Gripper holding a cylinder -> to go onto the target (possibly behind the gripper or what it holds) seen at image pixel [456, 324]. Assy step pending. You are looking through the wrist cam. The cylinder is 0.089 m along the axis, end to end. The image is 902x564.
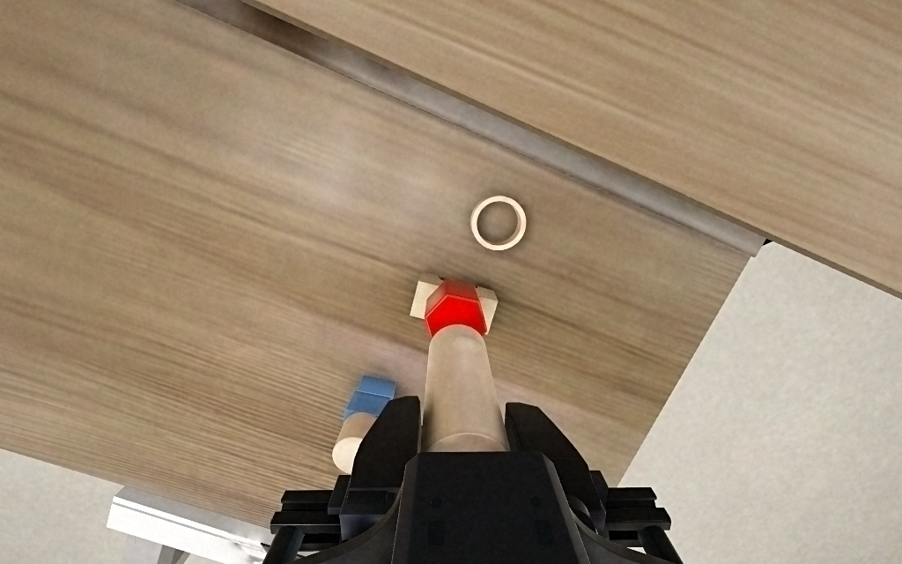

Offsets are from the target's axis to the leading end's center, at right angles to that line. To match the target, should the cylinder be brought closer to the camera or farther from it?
Farther

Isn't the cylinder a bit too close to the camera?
Yes

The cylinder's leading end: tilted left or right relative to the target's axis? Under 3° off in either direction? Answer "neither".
neither

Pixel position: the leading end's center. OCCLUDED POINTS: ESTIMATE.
(457, 349)

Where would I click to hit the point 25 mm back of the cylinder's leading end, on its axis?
(459, 373)

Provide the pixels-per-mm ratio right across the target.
1.5

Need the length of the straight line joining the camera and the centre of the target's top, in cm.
25.2 cm

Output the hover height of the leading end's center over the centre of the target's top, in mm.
47.5

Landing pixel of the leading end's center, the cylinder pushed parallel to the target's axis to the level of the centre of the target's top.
(455, 318)
